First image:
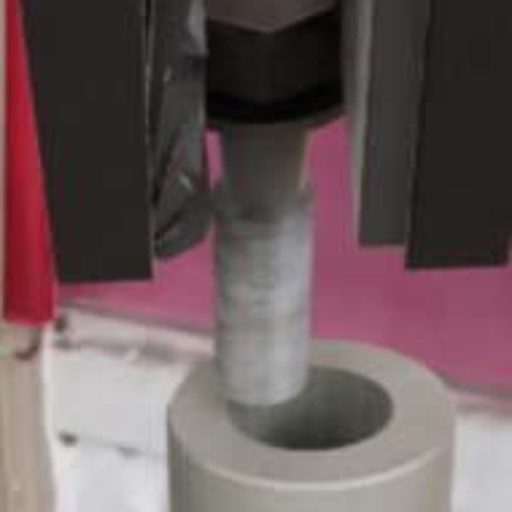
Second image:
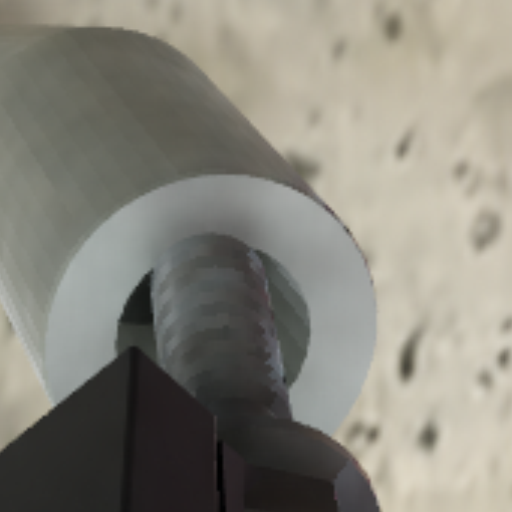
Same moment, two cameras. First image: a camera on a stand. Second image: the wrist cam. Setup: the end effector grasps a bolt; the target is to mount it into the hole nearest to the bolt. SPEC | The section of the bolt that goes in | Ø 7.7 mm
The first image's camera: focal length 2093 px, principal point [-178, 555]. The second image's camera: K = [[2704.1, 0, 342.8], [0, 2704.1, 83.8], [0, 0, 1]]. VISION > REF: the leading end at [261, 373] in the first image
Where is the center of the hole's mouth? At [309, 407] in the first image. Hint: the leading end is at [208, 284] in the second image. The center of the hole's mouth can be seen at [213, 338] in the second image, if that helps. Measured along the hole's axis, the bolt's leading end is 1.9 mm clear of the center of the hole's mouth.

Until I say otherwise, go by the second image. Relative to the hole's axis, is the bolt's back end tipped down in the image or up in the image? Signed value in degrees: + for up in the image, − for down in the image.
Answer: -9
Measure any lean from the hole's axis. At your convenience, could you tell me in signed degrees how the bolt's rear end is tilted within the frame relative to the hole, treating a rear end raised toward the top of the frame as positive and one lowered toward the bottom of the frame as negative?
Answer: -9°
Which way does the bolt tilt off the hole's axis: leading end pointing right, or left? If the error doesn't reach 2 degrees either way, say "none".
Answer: right
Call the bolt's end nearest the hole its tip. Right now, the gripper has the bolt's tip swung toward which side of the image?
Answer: Right
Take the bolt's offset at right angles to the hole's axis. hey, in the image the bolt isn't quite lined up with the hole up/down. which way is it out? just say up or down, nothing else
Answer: up
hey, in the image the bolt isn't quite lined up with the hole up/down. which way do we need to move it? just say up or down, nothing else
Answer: down
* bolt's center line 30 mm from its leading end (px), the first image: [264, 73]
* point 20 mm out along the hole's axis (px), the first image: [312, 186]
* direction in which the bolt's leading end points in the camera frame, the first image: [0.14, 0.67, 0.73]
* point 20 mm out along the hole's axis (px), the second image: [289, 447]
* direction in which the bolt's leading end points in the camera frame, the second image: [-0.12, -0.40, 0.91]
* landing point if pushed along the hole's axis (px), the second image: [201, 275]
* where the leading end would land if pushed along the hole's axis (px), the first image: [261, 393]
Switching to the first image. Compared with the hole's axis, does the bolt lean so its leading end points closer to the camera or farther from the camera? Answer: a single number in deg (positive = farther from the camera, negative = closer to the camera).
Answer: 13
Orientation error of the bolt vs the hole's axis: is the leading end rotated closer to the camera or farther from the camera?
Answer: farther
